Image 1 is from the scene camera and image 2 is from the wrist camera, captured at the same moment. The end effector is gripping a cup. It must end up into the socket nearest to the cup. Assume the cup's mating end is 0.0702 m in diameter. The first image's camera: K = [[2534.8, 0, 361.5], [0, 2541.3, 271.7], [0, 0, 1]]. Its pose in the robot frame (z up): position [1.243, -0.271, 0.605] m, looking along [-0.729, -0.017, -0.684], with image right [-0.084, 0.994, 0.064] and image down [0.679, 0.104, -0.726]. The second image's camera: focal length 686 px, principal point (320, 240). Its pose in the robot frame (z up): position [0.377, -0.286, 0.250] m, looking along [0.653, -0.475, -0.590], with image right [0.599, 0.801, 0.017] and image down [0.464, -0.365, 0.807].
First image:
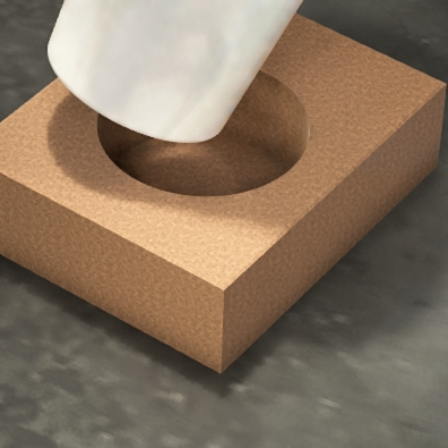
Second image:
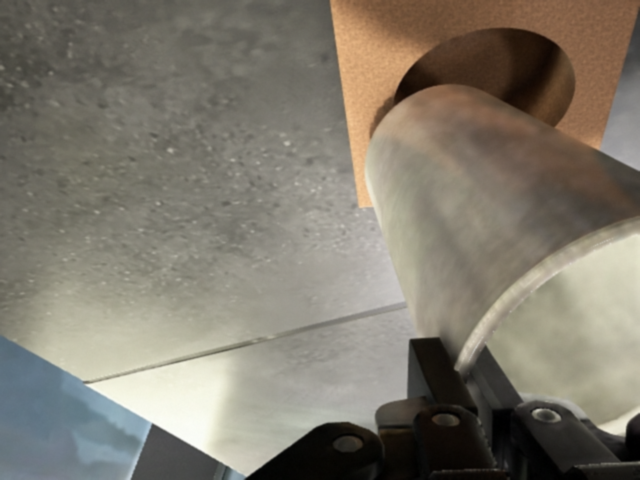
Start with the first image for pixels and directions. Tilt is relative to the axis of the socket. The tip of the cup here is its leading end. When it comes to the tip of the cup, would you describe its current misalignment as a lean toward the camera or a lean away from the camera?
Toward

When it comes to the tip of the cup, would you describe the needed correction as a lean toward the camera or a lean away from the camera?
Away

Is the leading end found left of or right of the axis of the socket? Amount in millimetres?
Left, 24.1 mm

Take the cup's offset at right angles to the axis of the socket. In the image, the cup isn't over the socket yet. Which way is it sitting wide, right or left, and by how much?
Left, 24.1 mm

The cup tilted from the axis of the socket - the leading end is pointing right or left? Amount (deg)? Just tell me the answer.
Left, 23.6°

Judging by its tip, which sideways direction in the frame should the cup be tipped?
Right

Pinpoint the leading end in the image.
(133, 89)

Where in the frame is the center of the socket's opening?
(203, 125)

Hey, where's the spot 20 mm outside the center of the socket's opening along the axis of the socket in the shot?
(205, 80)

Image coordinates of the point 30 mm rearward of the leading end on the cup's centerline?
(170, 16)

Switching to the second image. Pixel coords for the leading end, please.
(440, 160)

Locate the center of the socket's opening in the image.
(482, 102)

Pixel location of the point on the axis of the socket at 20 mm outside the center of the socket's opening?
(490, 137)

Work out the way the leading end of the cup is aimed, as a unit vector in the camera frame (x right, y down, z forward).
[-0.16, -0.46, 0.87]

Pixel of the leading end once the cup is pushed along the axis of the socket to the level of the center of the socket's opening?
(435, 133)

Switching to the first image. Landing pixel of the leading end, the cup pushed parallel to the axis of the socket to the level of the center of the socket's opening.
(133, 125)

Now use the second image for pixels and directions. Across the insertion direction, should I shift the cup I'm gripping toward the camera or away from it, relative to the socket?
I should shift it toward the camera.

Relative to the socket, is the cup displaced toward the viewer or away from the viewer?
Away from the viewer
